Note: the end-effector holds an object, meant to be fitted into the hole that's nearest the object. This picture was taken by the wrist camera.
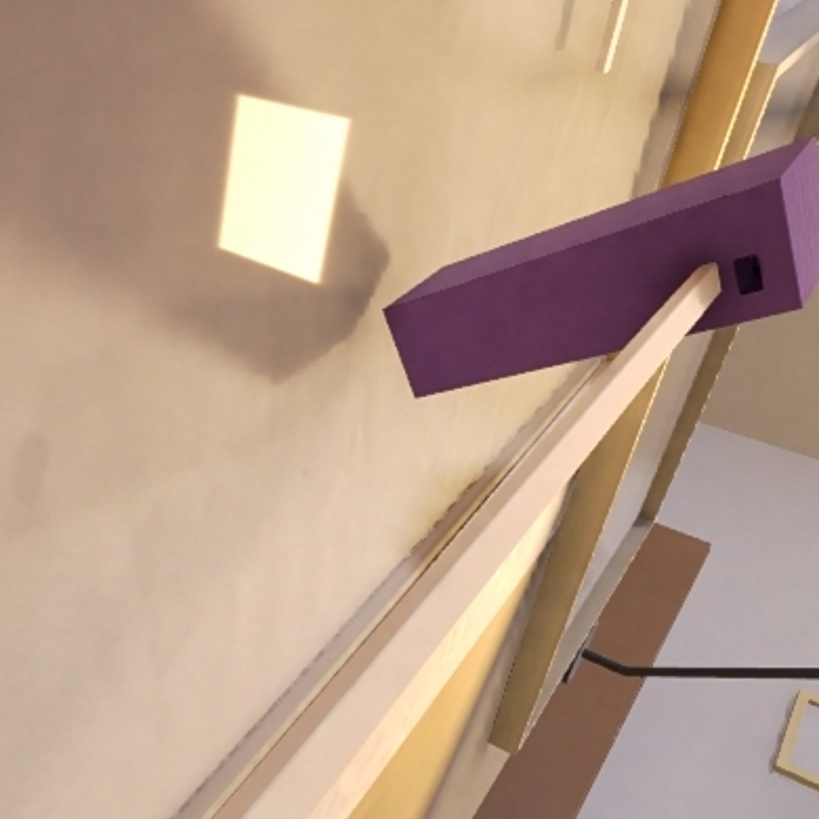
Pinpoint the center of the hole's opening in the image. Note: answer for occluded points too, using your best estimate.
[748, 274]
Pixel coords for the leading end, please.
[710, 278]
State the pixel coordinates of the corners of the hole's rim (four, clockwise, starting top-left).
[732, 260], [757, 253], [764, 289], [739, 296]
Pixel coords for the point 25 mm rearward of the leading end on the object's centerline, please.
[674, 322]
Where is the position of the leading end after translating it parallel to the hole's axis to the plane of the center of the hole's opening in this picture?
[711, 276]
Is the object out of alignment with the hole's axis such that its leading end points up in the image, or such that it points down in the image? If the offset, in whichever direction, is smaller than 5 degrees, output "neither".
neither
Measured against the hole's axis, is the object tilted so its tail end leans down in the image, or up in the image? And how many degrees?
1 degree up
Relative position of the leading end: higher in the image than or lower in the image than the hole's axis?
lower
